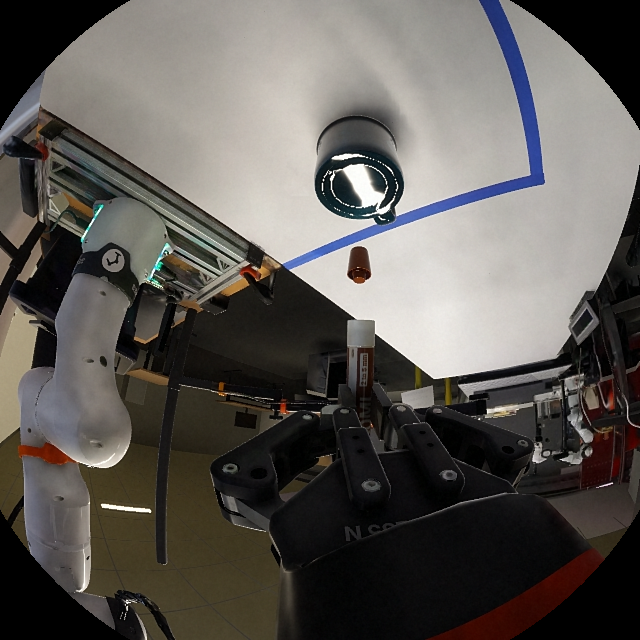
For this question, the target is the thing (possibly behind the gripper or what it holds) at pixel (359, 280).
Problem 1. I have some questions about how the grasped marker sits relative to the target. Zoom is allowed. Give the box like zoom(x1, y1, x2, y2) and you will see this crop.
zoom(310, 240, 460, 390)
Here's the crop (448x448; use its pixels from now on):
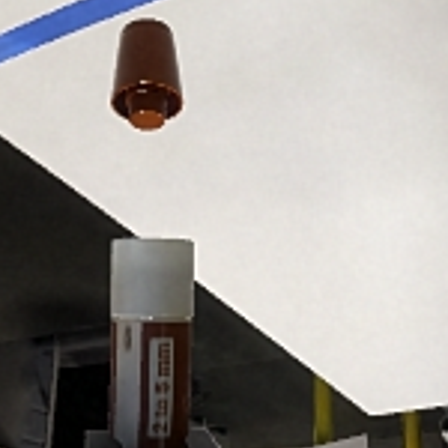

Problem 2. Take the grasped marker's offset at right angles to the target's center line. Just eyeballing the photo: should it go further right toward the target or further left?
It should go further left.

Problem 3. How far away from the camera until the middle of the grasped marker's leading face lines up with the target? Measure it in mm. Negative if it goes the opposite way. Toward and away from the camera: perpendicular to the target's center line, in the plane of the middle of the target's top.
10
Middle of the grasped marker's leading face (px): [153, 240]
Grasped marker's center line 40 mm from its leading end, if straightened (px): [149, 423]
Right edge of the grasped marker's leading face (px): [194, 240]
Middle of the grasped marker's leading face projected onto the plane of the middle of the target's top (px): [153, 98]

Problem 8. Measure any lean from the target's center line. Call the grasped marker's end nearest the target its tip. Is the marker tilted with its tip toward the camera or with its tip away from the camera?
It's tilted 21° with its tip toward the camera.
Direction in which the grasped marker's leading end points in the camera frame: [0.02, -1.00, 0.07]
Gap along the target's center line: 38 mm
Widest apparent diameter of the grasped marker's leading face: 82 px
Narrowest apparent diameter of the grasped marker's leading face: 6 px
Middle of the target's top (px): [147, 120]
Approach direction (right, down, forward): [0.08, -0.91, 0.42]
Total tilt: 21 deg
